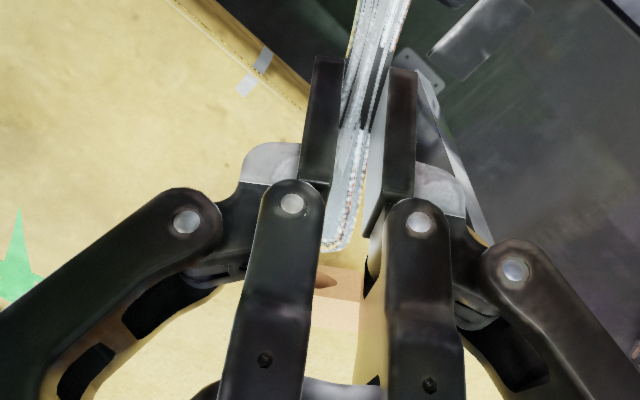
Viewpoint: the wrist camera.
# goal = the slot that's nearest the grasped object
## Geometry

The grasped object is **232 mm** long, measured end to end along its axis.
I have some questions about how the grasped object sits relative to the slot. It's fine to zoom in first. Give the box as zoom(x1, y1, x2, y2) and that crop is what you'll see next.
zoom(120, 50, 430, 360)
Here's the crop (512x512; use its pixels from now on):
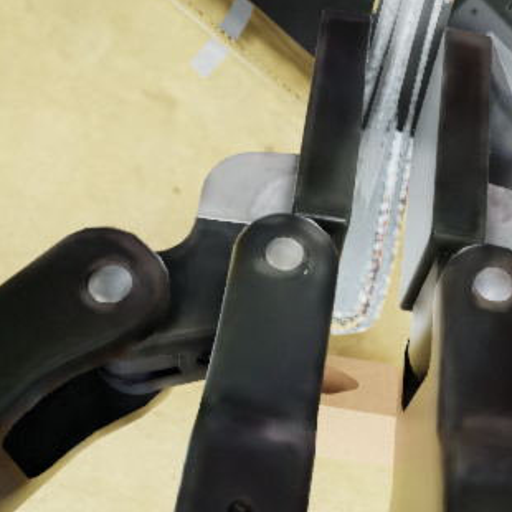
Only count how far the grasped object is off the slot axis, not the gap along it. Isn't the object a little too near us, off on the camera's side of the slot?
Yes
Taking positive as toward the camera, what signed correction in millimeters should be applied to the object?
-7 mm
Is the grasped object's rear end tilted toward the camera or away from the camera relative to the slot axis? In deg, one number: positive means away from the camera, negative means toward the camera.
-0.3
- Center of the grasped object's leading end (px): [326, 330]
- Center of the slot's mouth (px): [317, 378]
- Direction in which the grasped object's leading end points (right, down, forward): [-0.15, 0.63, 0.76]
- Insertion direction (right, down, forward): [-0.16, 0.64, 0.76]
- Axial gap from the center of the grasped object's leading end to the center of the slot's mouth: 32 mm
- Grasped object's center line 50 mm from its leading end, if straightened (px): [369, 172]
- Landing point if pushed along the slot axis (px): [307, 399]
